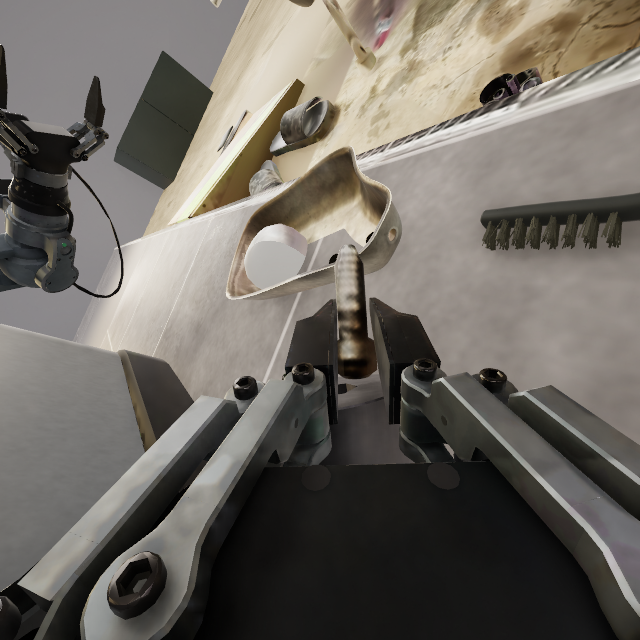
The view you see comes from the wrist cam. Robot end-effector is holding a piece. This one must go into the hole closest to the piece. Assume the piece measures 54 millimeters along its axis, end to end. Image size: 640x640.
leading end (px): (356, 376)
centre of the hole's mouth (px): (332, 389)
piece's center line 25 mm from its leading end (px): (352, 317)
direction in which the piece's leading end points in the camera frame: [0.07, 0.99, 0.07]
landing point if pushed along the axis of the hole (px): (357, 386)
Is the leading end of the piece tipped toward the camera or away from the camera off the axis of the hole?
away
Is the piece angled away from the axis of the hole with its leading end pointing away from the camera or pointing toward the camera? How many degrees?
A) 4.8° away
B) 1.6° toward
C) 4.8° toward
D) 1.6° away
A
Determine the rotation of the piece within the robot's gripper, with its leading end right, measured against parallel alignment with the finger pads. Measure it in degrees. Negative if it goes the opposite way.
1.0
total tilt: 7.1°
